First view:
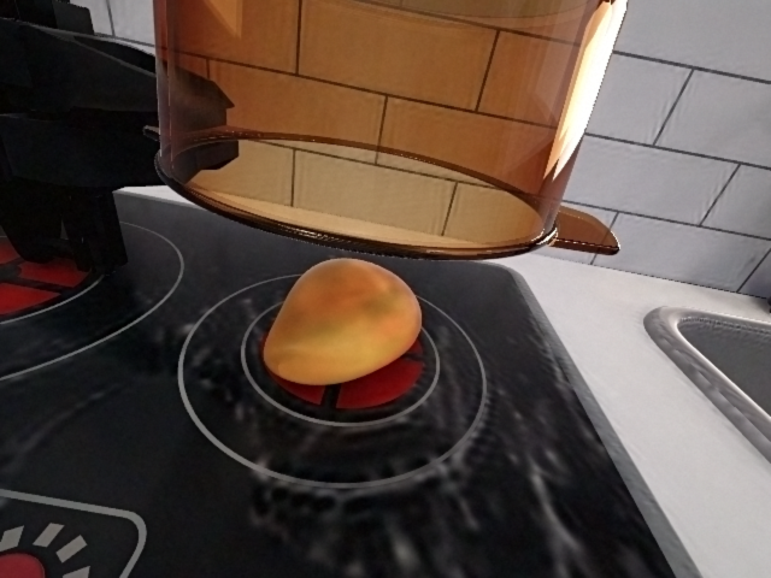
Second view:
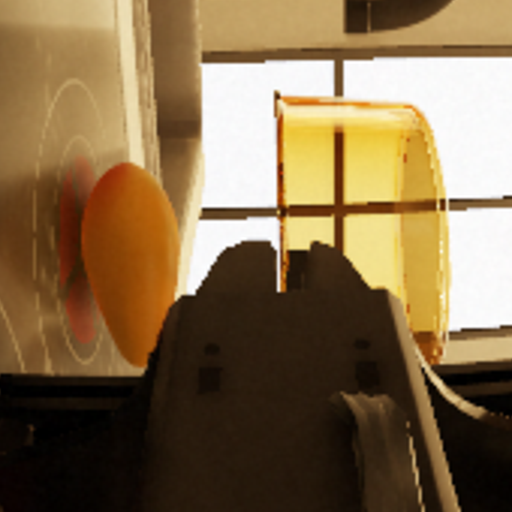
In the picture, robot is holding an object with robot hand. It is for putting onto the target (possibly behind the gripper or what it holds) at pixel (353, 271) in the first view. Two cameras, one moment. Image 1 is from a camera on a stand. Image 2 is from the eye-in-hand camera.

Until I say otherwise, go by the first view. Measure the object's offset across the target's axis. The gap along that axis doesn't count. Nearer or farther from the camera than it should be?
nearer
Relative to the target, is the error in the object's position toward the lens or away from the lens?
Toward the lens
